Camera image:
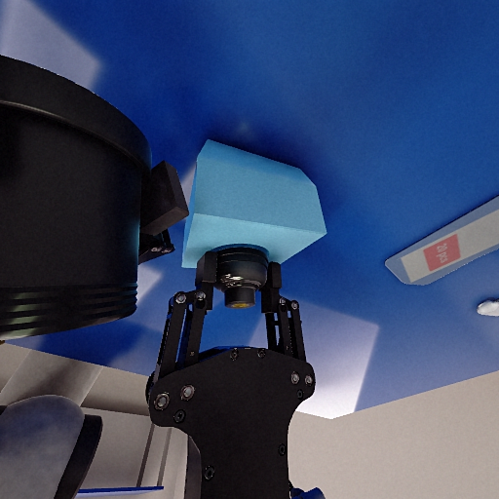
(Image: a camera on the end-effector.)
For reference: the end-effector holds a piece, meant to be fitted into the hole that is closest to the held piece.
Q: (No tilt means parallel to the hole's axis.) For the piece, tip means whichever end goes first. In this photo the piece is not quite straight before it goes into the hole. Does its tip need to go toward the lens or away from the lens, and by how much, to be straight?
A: Toward the lens, 5°

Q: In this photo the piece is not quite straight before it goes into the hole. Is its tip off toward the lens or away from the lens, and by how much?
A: Away from the lens, 5°

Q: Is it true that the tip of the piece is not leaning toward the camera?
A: Yes
